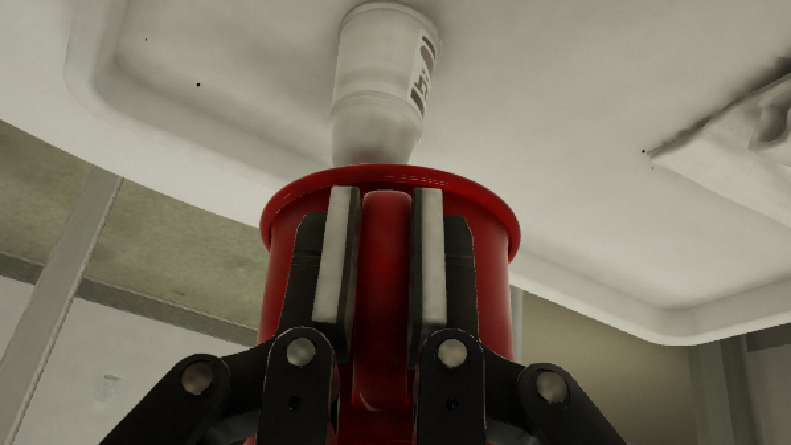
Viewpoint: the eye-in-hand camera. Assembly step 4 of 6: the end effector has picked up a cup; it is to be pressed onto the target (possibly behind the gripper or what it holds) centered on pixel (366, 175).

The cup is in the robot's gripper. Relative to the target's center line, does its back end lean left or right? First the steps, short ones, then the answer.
Leading end at [390, 234]
50 mm back along its center line: [384, 371]
If it were straight, that would be at [369, 371]
The difference has a component of 14.4 px right
At about 3.15 px/mm, that's 14.4 / 3.15 = 4.6 mm
Its back end leans asin(4.6 / 50) = 5° that way, so its leading end points left
Answer: Right
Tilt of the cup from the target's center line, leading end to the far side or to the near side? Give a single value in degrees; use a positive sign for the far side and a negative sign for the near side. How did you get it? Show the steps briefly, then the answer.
If it were straight, the cup would be seen about 62° from end-on
It's seen about 61° from end-on
Its back end leans 62 - 61 = 1° to the near side, so its leading end points to the far side
Answer: 1
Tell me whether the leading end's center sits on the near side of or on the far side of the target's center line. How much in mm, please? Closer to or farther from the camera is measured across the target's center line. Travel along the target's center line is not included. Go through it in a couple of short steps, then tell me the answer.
Leading end at [390, 234], target at [366, 175]
Gap along the axis ≈ 24.1 mm
Pushed straight on, it lands at [398, 178]
Its miss has a component of 2.2 px to the near side
Scale that way ≈ 1.44 px/mm
Offset = 2.2 / 1.44 = 1.5 mm
Answer: Near side, 1.5 mm
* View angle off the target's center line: 57°
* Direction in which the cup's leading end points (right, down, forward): [0.03, -0.86, 0.52]
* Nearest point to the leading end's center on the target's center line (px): [356, 230]
